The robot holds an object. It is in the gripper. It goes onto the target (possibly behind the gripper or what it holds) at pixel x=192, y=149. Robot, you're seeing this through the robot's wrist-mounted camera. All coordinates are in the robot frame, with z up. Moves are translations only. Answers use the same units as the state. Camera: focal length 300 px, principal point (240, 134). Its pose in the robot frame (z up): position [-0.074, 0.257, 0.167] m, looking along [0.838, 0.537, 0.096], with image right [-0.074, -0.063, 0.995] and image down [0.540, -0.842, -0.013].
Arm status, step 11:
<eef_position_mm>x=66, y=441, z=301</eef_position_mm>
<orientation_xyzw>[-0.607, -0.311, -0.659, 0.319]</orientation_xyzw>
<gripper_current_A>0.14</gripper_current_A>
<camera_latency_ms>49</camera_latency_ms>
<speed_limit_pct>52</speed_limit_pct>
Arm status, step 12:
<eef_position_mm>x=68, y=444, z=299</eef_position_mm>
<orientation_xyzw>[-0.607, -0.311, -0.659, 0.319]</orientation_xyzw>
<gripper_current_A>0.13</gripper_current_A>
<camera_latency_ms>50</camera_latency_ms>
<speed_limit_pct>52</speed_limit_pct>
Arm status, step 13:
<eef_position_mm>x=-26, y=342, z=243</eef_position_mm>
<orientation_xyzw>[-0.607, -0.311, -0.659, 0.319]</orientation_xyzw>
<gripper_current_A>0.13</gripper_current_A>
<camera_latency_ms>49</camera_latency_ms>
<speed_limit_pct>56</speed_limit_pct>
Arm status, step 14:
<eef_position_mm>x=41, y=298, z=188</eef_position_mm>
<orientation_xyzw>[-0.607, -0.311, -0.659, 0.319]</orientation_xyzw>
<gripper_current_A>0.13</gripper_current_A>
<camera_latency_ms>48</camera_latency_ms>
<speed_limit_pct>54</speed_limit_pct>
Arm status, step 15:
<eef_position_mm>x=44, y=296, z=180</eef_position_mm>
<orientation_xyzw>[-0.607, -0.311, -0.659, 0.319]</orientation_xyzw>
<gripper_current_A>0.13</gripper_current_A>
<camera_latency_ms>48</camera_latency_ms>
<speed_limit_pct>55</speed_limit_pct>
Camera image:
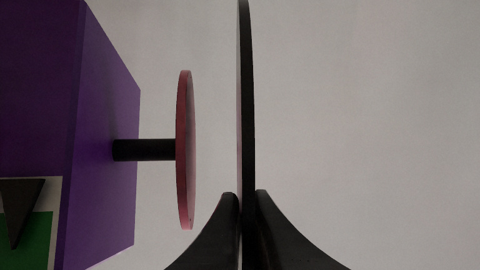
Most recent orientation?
[-0.607, -0.311, -0.659, 0.319]
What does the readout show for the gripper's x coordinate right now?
44 mm
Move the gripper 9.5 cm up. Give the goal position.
x=44, y=296, z=275
